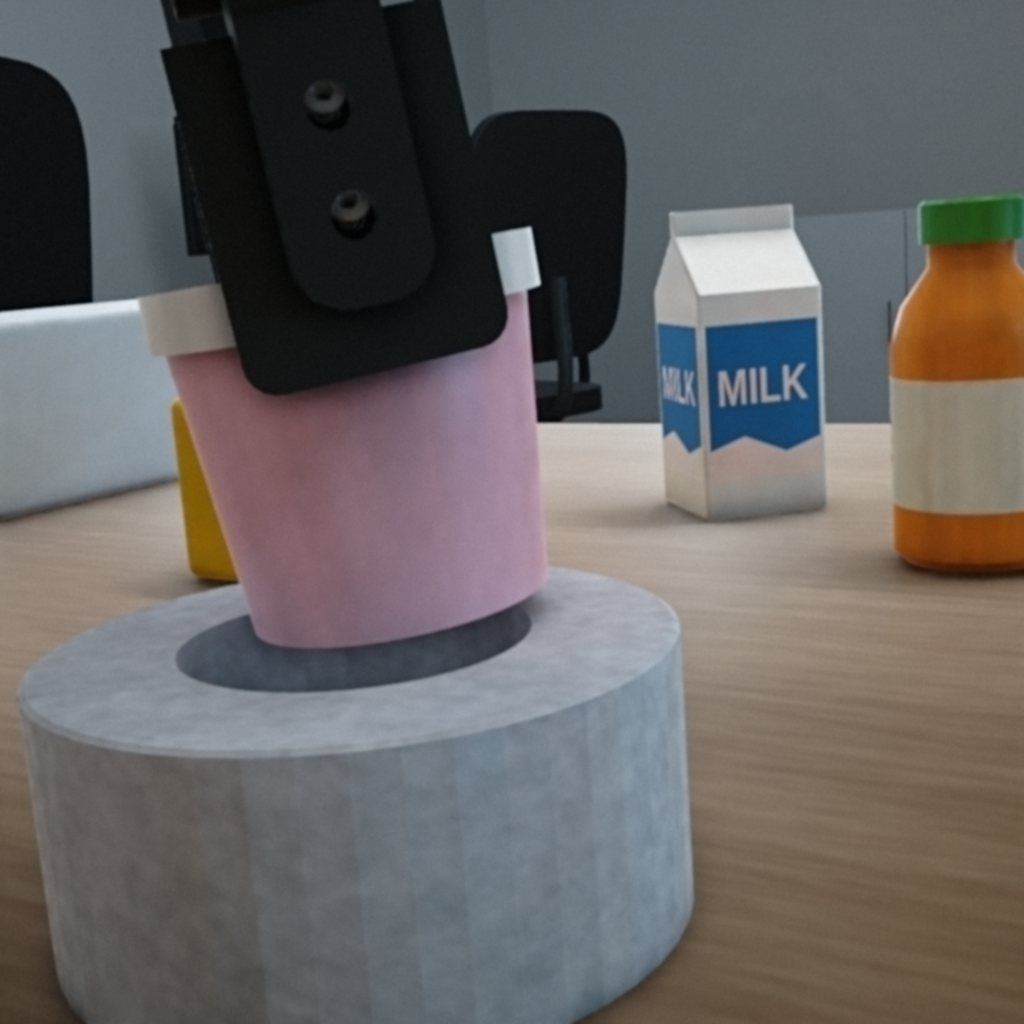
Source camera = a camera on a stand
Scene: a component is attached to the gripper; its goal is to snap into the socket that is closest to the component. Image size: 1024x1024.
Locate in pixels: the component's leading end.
(402, 598)
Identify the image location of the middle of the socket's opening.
(355, 635)
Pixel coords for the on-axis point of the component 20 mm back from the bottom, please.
(376, 467)
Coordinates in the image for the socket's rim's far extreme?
(354, 594)
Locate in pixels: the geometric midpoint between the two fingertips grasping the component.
(354, 359)
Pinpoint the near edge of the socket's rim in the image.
(356, 689)
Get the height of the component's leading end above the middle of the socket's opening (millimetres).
2.3
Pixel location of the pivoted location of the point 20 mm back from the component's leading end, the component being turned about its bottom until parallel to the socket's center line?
(390, 465)
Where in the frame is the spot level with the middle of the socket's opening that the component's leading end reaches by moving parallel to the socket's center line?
(403, 613)
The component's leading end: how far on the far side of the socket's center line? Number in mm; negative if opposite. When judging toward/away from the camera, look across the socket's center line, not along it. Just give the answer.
10.0
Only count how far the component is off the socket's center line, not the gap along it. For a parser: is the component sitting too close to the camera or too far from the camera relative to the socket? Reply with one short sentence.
It is too far from the camera.
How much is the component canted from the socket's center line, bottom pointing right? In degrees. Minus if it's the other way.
6
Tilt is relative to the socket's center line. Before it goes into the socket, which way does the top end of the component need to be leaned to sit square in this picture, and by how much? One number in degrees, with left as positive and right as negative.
-6°
